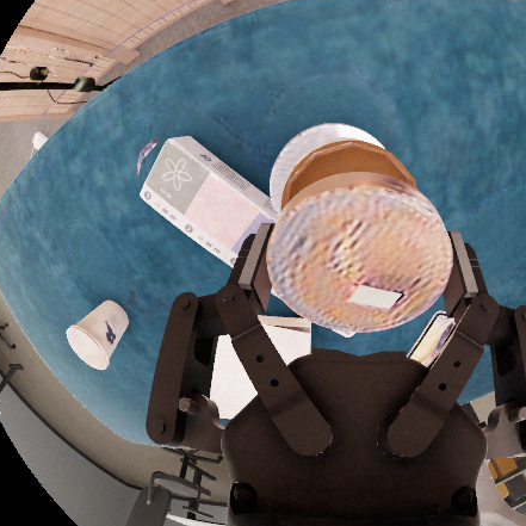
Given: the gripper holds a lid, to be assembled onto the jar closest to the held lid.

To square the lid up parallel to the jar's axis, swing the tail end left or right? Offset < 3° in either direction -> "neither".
right
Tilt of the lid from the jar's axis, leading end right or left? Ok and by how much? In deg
right, 11°
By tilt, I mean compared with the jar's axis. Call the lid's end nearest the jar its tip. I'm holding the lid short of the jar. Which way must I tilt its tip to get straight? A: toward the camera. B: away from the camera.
B
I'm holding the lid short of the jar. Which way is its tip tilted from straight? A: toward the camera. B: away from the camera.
A
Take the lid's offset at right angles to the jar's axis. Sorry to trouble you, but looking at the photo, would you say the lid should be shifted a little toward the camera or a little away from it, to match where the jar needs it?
toward
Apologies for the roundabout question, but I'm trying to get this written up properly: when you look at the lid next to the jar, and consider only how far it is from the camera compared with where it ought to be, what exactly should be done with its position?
Move it closer to the camera
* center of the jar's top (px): (353, 216)
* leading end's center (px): (359, 255)
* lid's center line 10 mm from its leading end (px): (359, 268)
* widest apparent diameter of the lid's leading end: 172 px
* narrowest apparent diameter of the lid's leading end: 141 px
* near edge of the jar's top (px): (328, 148)
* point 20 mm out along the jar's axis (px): (358, 230)
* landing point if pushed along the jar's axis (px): (353, 238)
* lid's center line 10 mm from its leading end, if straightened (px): (362, 264)
